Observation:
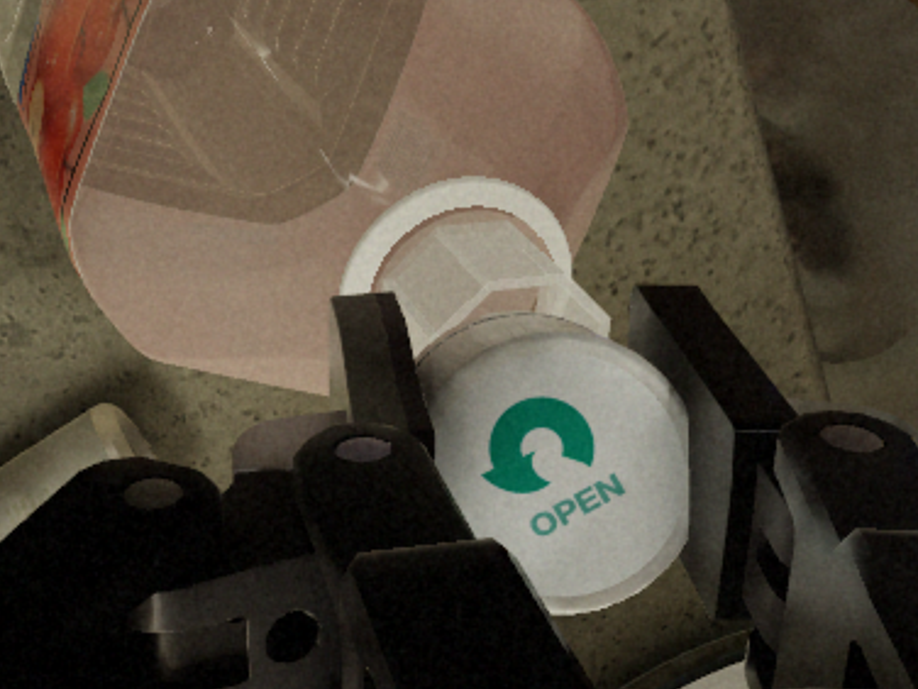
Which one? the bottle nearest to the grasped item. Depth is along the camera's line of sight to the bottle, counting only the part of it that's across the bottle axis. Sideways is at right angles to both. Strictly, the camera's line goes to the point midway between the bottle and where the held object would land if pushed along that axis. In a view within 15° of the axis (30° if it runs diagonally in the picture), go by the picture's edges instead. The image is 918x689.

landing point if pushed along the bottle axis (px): [486, 406]
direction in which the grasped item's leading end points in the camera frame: [0.03, -0.10, 0.99]
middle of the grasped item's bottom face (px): [516, 443]
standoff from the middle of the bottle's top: 9.0 mm
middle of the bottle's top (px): [518, 364]
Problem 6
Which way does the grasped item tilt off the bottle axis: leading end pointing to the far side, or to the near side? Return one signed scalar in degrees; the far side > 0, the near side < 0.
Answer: 25
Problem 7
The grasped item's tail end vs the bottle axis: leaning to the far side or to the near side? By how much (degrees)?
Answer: near side, 25°
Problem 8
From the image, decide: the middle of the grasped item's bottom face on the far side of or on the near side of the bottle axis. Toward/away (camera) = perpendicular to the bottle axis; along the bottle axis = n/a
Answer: far side
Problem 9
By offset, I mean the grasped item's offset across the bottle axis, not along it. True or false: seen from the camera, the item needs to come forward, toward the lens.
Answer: True
